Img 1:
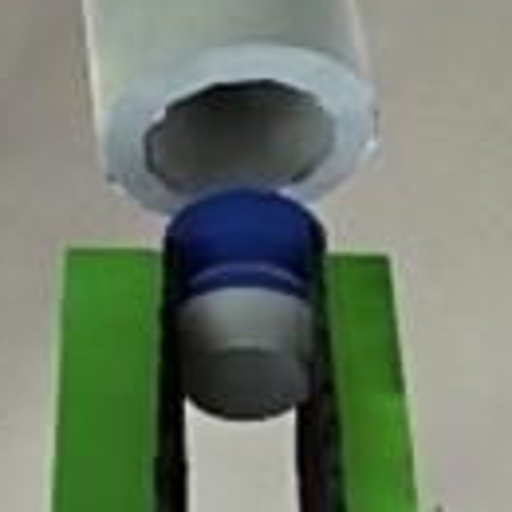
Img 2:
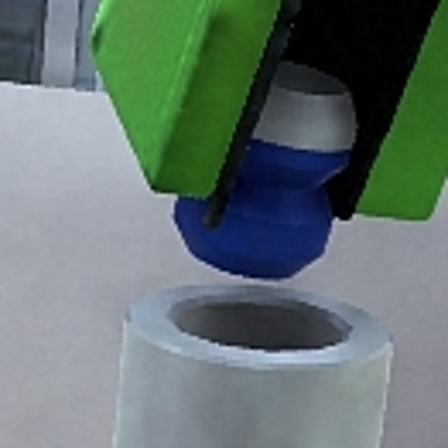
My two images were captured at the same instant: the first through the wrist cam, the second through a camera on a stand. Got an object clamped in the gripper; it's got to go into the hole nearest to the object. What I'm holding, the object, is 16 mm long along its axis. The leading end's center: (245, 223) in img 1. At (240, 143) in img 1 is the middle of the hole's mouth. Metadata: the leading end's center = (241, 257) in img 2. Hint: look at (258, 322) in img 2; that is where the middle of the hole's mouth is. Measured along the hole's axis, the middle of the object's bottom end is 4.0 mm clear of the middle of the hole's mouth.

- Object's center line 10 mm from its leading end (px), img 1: (245, 321)
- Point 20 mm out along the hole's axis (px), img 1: (274, 360)
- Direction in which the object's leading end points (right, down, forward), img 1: [-0.02, -0.79, 0.62]
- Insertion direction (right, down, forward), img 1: [-0.14, -0.84, 0.53]
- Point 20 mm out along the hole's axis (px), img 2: (284, 82)
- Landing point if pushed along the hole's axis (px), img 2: (236, 303)
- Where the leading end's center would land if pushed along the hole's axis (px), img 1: (238, 183)
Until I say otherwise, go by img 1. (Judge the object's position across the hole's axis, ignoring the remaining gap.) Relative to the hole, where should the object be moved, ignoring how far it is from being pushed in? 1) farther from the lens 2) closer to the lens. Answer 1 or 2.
2
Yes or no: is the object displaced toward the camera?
No
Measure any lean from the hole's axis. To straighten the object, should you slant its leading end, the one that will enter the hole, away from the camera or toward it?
toward
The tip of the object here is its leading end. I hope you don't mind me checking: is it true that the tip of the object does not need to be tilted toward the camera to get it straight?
No
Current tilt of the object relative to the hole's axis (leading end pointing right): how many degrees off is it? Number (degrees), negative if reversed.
6.4
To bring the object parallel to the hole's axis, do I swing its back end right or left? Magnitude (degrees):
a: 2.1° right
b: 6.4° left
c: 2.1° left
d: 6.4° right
d
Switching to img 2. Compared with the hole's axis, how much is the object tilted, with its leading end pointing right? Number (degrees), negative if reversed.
-8.7
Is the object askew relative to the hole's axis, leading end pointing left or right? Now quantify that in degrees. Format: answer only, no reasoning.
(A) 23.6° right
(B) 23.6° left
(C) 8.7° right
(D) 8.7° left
D
